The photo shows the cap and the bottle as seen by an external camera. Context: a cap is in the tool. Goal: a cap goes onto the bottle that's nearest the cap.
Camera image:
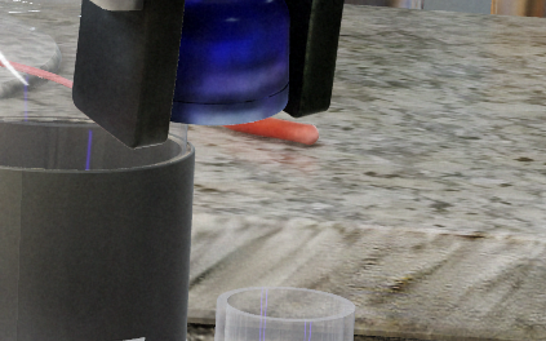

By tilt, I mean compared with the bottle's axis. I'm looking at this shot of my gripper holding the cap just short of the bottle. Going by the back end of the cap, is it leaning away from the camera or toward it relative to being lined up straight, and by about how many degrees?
Toward the camera, 9°

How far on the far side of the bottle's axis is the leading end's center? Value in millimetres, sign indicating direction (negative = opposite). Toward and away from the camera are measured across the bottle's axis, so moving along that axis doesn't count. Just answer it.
6.2

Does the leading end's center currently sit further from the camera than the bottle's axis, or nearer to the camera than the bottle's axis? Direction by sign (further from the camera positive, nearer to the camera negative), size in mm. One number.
6.2

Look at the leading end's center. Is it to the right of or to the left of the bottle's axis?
left

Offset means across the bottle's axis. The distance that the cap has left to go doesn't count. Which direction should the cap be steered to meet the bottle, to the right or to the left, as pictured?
It should be steered to the right.

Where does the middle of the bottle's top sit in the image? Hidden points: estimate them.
[286, 303]

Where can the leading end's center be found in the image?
[203, 98]

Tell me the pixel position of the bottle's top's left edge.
[216, 299]

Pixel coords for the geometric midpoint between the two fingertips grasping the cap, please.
[203, 110]

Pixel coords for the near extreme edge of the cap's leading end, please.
[200, 125]

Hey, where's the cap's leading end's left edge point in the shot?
[118, 93]

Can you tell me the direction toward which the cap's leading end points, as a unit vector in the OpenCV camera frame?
[-0.07, 0.93, 0.37]

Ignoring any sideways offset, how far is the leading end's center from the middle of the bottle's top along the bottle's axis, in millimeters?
35.8 mm

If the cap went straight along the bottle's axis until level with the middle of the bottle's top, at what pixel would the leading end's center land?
[193, 290]

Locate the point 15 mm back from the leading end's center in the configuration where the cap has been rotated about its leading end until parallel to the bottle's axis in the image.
[207, 15]
